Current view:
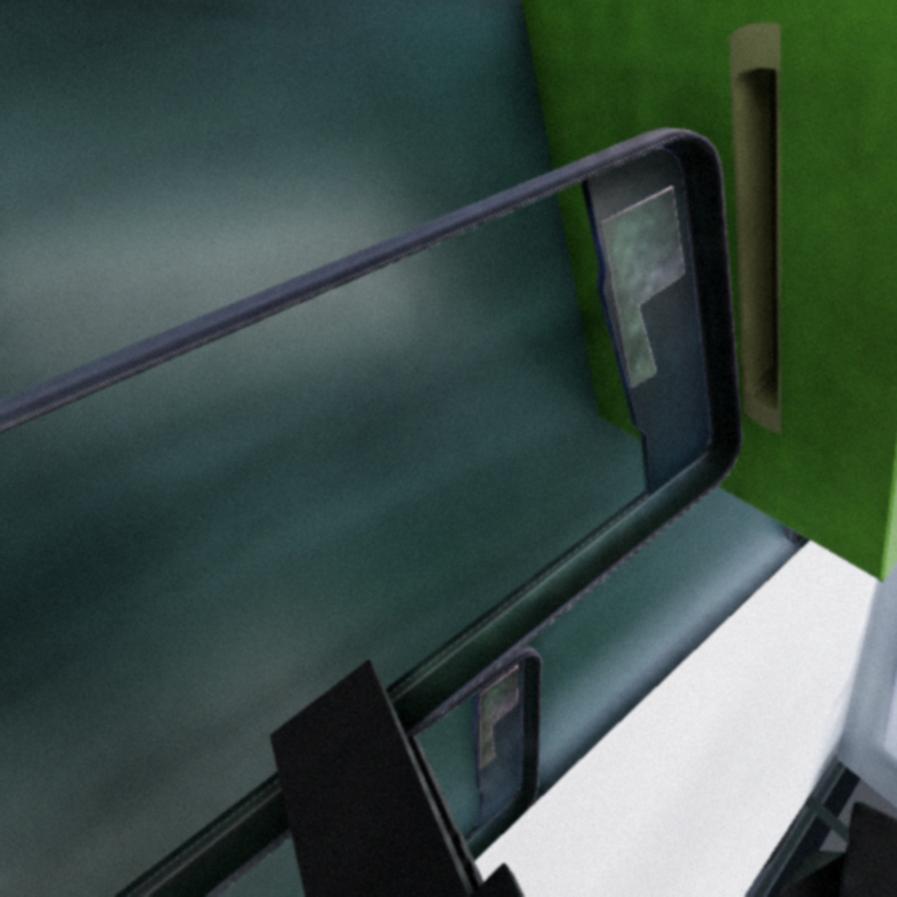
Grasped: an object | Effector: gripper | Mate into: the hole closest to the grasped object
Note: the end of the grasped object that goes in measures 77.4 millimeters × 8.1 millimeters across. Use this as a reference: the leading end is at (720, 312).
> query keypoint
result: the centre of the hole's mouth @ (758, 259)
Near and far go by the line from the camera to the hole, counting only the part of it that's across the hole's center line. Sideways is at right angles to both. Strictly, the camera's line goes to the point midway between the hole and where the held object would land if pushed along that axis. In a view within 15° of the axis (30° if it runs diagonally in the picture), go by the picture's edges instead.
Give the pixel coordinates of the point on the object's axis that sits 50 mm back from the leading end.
(488, 461)
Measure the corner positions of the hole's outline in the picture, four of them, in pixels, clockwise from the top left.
(734, 67), (776, 68), (778, 409), (746, 395)
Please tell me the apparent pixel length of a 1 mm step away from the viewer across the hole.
3.6
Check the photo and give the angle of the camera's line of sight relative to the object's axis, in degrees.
56°
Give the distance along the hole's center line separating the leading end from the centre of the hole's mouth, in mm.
19.7 mm
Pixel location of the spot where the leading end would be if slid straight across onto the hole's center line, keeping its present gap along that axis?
(701, 299)
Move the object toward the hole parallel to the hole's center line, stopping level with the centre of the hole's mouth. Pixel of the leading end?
(777, 270)
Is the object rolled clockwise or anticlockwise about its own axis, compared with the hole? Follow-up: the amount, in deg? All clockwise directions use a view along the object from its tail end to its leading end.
clockwise, 1°
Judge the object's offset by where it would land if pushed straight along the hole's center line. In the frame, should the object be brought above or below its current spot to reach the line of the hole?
Above
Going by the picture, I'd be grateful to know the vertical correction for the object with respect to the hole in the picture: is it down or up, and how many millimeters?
Up, 4.1 mm
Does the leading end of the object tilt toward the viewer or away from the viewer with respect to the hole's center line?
toward
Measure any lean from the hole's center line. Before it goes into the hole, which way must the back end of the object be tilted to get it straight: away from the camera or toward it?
The back end must be tilted 9° toward the camera.
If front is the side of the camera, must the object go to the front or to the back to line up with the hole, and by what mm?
To the back, 2.1 mm.
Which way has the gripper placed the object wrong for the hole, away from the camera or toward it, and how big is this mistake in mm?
Toward the camera, 2.1 mm.
